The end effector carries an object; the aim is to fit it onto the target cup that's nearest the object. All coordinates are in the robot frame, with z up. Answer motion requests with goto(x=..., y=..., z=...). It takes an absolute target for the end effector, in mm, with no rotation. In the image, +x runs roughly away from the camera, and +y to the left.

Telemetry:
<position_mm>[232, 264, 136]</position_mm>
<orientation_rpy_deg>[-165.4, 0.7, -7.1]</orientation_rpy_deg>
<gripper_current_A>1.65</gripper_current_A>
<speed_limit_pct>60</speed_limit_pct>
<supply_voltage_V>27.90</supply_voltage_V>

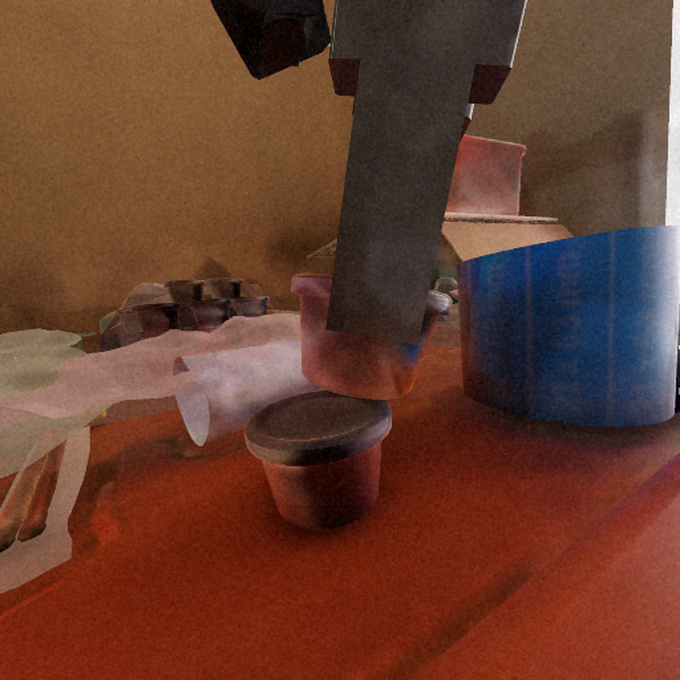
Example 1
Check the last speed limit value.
60%

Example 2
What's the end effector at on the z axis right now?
136
